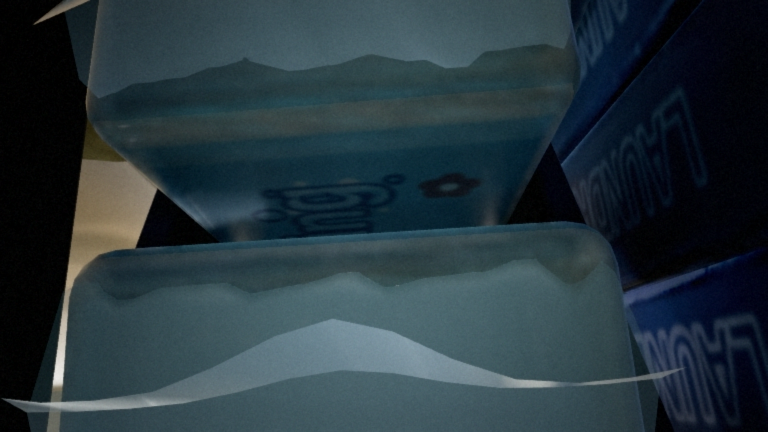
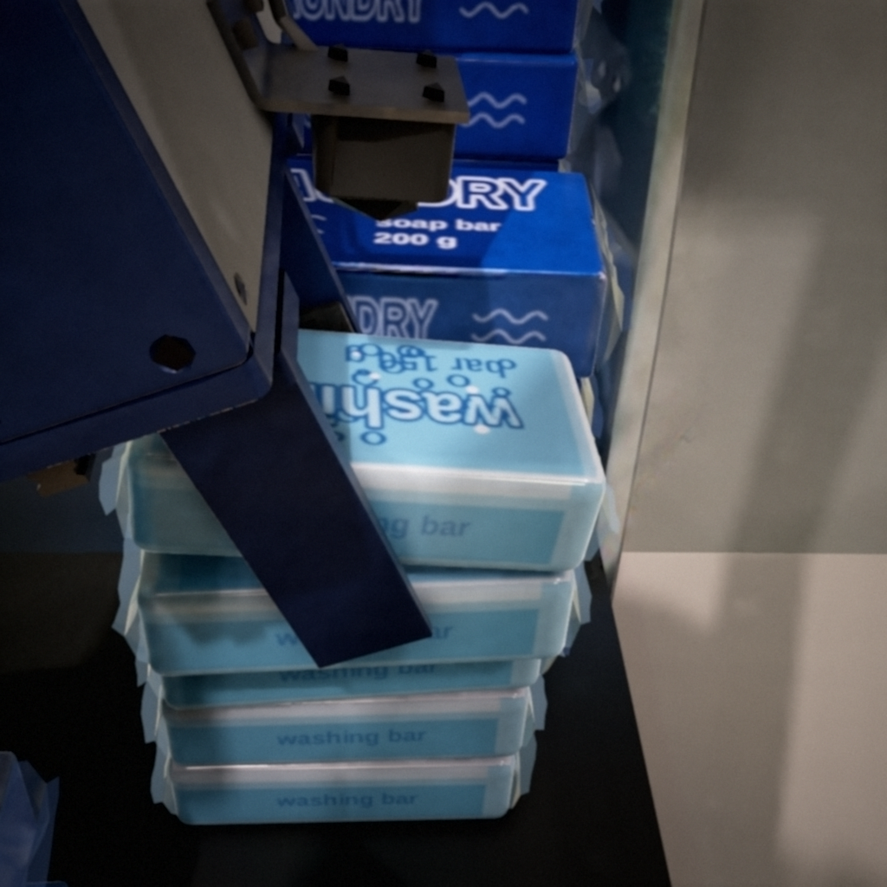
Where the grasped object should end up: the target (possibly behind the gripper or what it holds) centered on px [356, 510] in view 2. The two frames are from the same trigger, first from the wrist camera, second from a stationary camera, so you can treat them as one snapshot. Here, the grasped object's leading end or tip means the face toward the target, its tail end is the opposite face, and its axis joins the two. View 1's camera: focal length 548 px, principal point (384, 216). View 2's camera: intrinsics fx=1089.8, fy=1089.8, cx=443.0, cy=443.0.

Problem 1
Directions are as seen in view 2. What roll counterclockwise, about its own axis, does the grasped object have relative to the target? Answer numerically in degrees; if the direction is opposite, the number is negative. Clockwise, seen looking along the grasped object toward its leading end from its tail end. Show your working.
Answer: Across its leading end, its midline runs from (149, 479) to (558, 503)
Matched to the target, that would run from (148, 481) to (557, 501)
So it's rolled about 1° clockwise
Final answer: -1
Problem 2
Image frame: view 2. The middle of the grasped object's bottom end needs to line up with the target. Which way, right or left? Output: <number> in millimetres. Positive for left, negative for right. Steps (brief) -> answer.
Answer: Leading end at (359, 491), target at (356, 510)
Gap along the axis ≈ 6.1 mm
Pushed straight on, it lands at (359, 511)
Its miss has a component of 3.0 px right
Scale that way ≈ 4.28 px/mm
Offset = 3.0 / 4.28 = 0.7 mm
Final answer: 0.7
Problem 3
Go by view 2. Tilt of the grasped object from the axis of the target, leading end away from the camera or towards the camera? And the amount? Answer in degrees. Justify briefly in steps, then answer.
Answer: If it were straight, the grasped object would be seen about 49° from end-on
It's seen about 49° from end-on
Its tail end leans 49 - 49 = 0°
Final answer: 0°
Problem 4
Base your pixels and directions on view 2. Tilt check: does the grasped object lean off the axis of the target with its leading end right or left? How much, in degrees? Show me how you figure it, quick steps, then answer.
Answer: Leading end at (359, 491)
20 mm back along its center line: (369, 423)
If it were straight, that would be at (359, 422)
The difference has a component of 9.6 px right
At about 4.57 px/mm, that's 9.6 / 4.57 = 2.1 mm
Its tail end leans asin(2.1 / 20) = 6° that way, so its leading end points left
Final answer: 6° left
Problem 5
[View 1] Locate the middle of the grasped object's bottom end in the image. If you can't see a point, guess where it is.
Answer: (366, 284)
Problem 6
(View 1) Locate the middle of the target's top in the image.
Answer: (366, 249)
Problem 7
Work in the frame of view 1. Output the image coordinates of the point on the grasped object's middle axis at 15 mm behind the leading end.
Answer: (371, 373)
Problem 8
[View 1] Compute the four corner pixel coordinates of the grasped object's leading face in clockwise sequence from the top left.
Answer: (72, 244), (606, 210), (470, 298), (283, 310)
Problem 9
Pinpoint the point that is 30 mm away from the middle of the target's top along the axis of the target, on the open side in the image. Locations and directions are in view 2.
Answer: (356, 407)
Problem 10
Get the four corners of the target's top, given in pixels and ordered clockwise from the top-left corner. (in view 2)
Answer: (162, 451), (537, 441), (573, 575), (139, 592)
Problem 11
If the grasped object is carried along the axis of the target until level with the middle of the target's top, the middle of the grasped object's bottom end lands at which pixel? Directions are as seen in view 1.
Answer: (364, 251)
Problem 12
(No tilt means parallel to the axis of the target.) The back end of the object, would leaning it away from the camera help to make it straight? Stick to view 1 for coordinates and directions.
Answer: No
